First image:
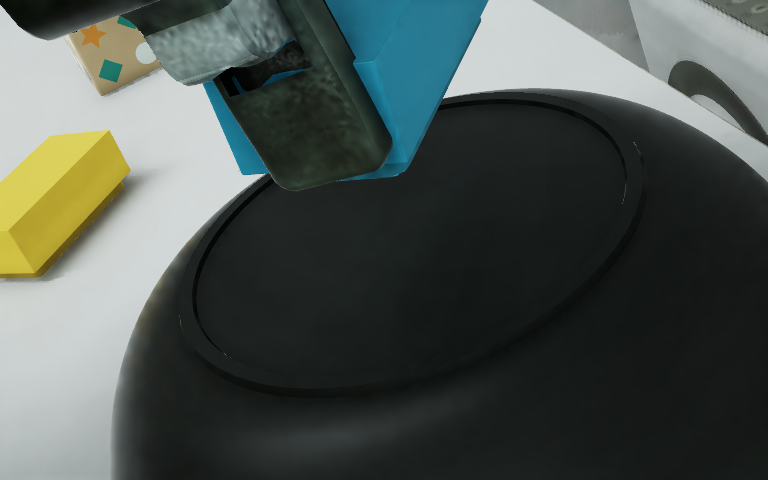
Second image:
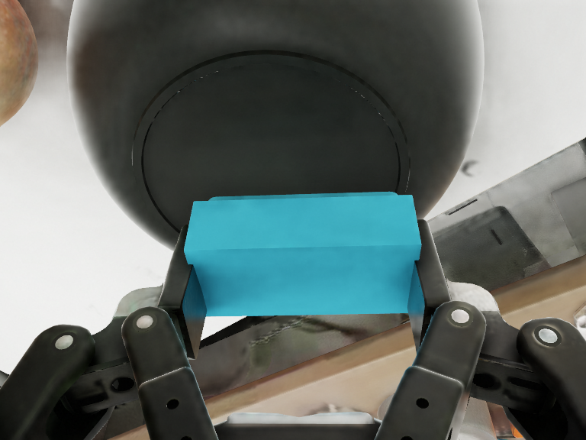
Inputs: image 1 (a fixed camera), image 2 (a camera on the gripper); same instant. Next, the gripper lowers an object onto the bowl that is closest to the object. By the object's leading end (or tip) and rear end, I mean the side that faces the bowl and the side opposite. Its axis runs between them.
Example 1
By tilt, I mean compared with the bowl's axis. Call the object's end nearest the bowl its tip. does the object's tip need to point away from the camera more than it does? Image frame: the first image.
no
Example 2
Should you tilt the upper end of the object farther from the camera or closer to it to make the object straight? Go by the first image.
farther
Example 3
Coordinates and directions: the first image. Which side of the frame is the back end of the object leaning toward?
Right
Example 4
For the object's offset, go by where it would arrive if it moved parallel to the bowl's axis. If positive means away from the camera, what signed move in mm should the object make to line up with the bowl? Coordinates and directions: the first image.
-9.8 mm
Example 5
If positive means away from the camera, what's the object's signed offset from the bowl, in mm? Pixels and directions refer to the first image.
+9.8 mm
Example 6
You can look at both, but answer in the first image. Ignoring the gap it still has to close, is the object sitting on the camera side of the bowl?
No
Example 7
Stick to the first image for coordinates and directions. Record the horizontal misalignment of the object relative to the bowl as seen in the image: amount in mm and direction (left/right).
5.7 mm right
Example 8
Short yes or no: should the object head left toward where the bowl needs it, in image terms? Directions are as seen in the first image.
Yes
